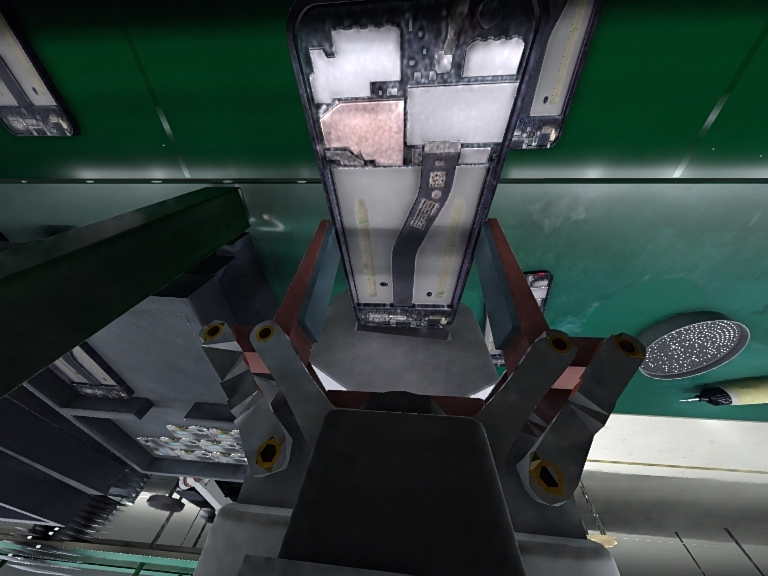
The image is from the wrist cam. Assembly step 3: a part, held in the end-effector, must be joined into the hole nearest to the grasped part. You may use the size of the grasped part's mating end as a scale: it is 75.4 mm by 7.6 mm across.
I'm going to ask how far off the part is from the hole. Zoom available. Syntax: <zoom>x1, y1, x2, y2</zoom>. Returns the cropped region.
<zoom>220, 0, 650, 430</zoom>
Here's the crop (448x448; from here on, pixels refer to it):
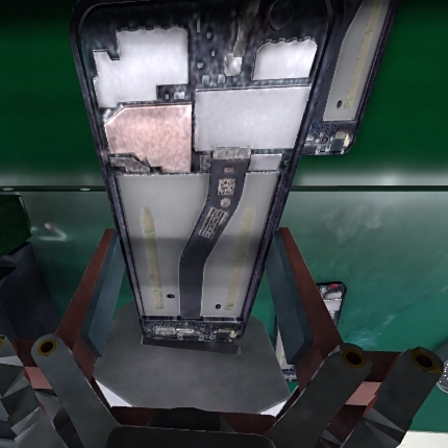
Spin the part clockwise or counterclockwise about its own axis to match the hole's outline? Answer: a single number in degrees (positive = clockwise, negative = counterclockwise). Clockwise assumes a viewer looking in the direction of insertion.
1
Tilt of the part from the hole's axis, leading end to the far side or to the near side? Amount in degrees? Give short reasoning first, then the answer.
If it were straight, the part would be seen about 48° from end-on
It's seen about 32° from end-on
Its back end leans 48 - 32 = 16° to the near side, so its leading end points to the far side
Final answer: far side, 16°
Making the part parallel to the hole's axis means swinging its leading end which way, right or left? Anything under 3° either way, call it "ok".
left
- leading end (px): [191, 337]
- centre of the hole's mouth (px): [190, 344]
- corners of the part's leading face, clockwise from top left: [150, 331], [234, 334], [235, 342], [148, 340]
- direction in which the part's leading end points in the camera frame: [0.05, 0.65, 0.76]
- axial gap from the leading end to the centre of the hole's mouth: 7.9 mm
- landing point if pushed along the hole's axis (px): [190, 344]
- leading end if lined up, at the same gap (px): [192, 337]
